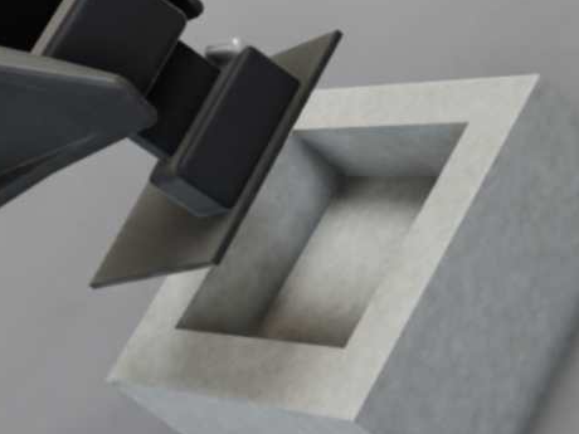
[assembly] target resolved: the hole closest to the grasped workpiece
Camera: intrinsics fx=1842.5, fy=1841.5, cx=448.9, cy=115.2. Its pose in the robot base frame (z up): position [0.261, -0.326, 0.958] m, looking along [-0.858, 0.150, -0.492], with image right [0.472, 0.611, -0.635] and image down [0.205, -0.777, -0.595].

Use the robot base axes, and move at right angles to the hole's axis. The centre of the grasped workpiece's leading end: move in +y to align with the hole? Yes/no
yes
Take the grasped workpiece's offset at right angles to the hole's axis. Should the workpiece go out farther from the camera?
Yes
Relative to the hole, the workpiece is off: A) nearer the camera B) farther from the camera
A
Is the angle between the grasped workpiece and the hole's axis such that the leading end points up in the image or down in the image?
up
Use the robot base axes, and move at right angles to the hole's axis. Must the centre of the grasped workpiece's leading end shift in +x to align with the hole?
no
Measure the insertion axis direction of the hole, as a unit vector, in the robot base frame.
[0.00, 0.00, -1.00]
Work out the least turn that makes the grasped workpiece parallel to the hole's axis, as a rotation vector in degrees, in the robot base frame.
[-5, 9, 0]
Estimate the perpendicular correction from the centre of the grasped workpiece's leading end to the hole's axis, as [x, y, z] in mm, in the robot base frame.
[-4.0, 4.5, 0.0]
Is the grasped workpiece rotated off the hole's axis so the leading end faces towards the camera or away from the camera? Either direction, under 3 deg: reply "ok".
towards
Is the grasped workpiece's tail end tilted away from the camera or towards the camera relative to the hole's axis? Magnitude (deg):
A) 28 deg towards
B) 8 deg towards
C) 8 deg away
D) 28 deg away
C
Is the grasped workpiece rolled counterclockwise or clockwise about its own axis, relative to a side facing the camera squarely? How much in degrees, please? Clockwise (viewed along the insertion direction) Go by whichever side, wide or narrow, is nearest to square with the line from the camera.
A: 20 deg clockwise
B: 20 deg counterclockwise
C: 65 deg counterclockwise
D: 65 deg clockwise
B
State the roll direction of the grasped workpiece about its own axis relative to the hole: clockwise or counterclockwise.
counterclockwise
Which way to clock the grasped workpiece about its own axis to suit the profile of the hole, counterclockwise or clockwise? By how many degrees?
clockwise, 2 deg
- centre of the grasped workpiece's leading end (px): (214, 167)
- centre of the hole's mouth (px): (316, 229)
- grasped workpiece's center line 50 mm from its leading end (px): (33, 43)
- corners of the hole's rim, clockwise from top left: (292, 129), (469, 122), (344, 348), (174, 328)
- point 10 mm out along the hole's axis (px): (288, 205)
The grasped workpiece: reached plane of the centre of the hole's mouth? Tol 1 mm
no
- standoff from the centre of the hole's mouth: 33.2 mm
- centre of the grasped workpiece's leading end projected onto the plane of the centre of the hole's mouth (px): (311, 248)
